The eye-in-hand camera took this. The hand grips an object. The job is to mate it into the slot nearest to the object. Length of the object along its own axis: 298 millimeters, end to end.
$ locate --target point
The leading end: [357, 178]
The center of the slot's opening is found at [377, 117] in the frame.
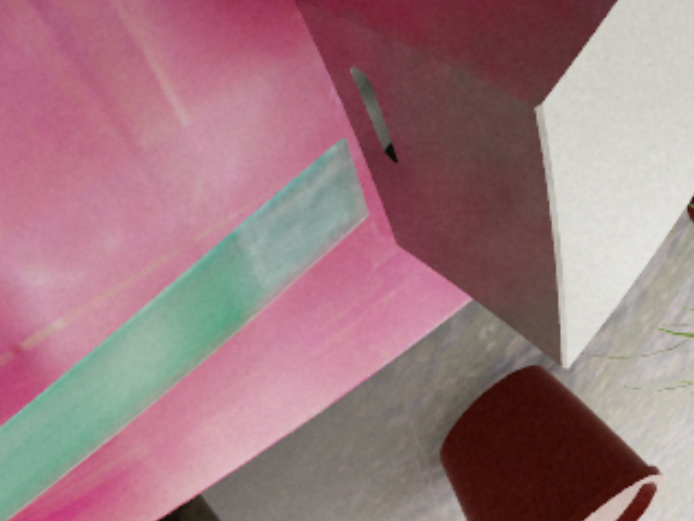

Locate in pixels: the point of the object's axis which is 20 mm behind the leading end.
[249, 277]

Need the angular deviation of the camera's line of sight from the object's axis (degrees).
68 degrees

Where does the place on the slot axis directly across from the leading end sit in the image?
[348, 151]

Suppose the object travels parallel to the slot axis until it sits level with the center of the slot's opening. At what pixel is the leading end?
[386, 145]

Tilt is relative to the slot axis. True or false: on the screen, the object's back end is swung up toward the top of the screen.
True

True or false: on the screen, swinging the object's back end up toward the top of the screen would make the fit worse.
True

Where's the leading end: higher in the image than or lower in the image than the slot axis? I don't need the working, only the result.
lower

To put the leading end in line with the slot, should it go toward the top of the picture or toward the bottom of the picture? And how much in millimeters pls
up, 3.1 mm

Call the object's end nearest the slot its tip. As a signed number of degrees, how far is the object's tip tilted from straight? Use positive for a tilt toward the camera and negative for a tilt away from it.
-2°

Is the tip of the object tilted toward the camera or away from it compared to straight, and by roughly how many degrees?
Away from the camera, 2°

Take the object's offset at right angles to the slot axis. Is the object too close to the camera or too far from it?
Too far
